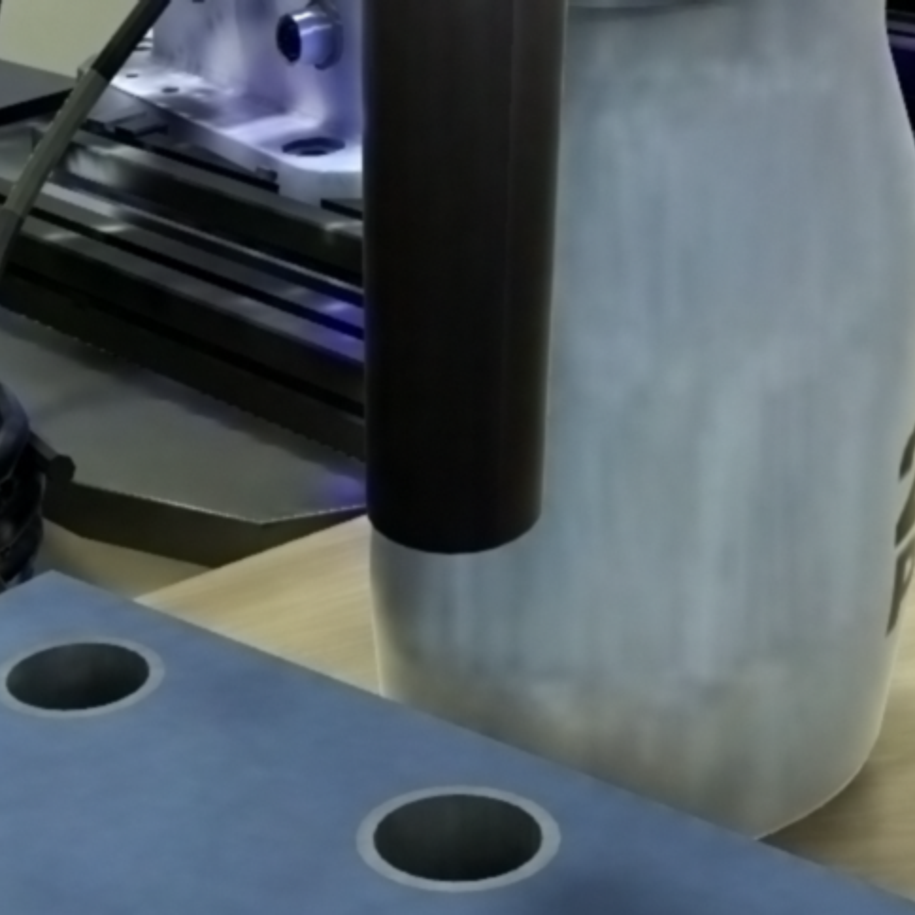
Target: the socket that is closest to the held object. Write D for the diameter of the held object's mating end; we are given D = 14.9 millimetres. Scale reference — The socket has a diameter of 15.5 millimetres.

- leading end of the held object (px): [453, 511]
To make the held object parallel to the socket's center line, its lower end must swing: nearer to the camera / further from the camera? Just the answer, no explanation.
nearer
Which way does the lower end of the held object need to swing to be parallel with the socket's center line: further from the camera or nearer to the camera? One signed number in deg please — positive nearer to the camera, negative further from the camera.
7
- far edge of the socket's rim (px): [457, 794]
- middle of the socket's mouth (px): [457, 836]
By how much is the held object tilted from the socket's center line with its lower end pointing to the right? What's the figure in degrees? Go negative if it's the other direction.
-1
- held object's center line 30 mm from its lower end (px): [460, 168]
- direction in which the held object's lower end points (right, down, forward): [0.08, 0.75, 0.65]
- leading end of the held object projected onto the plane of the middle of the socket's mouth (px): [454, 837]
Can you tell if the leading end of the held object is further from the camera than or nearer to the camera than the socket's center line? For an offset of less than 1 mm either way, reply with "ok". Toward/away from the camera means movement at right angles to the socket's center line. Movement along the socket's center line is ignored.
ok
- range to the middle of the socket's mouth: 21.9 cm
